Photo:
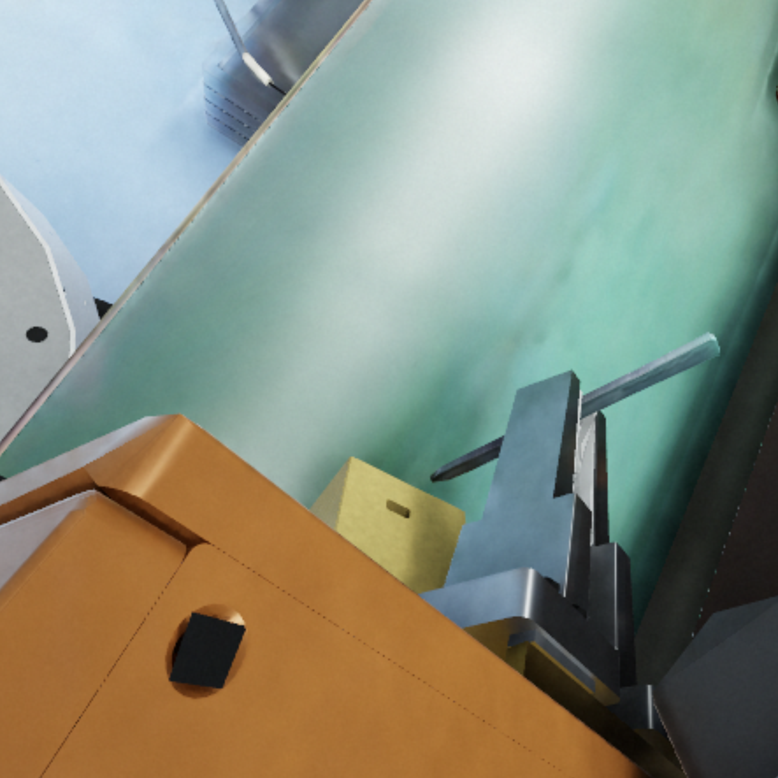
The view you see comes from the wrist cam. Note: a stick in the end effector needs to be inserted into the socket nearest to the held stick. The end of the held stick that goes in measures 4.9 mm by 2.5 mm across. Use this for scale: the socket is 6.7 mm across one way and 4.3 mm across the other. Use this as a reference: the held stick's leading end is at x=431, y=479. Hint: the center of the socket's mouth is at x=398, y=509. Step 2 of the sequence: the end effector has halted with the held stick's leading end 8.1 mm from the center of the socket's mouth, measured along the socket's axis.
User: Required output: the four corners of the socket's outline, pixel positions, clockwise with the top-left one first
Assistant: x=386, y=498, x=410, y=509, x=409, y=519, x=386, y=508
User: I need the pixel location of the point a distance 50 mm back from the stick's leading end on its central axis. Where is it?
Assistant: x=602, y=397
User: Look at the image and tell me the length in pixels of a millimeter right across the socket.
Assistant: 4.0
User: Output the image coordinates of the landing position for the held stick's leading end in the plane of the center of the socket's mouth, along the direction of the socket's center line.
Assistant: x=413, y=502
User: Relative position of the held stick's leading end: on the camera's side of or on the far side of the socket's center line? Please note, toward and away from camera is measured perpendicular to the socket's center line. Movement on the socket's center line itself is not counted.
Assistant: Far side
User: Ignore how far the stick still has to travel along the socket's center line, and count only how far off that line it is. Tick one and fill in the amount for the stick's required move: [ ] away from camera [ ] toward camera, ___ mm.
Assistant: Toward camera, 7 mm
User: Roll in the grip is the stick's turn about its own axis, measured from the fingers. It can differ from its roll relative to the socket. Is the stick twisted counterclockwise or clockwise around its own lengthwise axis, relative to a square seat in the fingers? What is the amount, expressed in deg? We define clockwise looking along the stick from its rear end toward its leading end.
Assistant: Unclear from this view: probably between 7 degrees clockwise and 31 degrees counterclockwise. I'd look again from closer, or from another side.
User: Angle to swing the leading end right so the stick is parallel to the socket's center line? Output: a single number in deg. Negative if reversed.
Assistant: 25
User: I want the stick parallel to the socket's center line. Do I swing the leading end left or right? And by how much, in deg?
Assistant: Right, 25 degrees
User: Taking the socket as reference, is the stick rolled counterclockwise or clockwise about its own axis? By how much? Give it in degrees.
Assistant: Can't tell exactly from this view: somewhere between 10 degrees clockwise and 29 degrees counterclockwise. I'd look again from closer, or from another side.
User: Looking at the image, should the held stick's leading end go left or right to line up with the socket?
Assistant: Left
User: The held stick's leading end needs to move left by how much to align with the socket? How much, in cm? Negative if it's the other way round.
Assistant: 0.2
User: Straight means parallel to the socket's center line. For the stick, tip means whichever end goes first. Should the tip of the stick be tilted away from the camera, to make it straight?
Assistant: No
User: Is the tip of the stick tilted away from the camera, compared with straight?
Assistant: Yes
